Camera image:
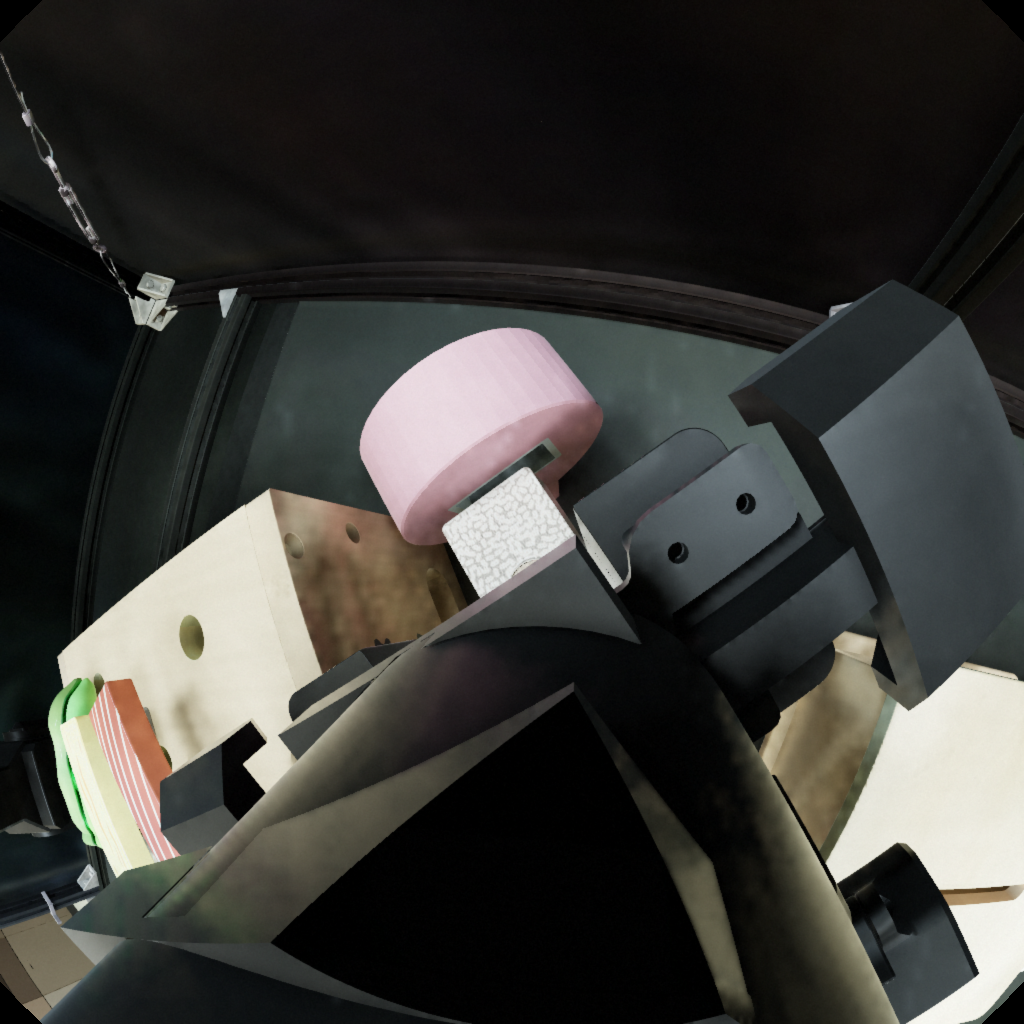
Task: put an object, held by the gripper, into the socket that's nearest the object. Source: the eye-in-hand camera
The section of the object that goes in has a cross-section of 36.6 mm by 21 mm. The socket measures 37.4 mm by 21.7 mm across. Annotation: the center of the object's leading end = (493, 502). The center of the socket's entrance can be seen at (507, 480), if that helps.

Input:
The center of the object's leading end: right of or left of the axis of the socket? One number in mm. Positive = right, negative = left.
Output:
-8.4

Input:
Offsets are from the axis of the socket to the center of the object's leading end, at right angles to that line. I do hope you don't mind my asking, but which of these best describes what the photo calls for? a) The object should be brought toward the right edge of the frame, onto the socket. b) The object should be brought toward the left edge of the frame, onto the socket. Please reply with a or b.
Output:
a

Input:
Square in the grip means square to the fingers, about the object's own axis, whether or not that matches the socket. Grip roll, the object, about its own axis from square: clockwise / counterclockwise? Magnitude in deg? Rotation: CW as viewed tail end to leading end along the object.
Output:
Clockwise, 1 deg

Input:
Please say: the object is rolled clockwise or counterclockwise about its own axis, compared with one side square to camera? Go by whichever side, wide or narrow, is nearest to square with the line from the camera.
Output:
Counterclockwise

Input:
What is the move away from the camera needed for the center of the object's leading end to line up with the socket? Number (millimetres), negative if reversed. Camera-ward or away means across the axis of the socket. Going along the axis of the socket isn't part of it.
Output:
4.1

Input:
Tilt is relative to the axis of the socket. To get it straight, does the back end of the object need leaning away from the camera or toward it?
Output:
Away from the camera

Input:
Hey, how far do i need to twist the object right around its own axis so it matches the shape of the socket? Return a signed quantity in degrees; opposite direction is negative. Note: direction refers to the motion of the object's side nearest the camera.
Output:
-1
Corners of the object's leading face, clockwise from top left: (439, 526), (527, 463), (543, 481), (464, 536)
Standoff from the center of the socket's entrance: 5.4 mm
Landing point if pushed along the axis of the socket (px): (485, 490)
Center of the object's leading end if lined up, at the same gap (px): (515, 492)
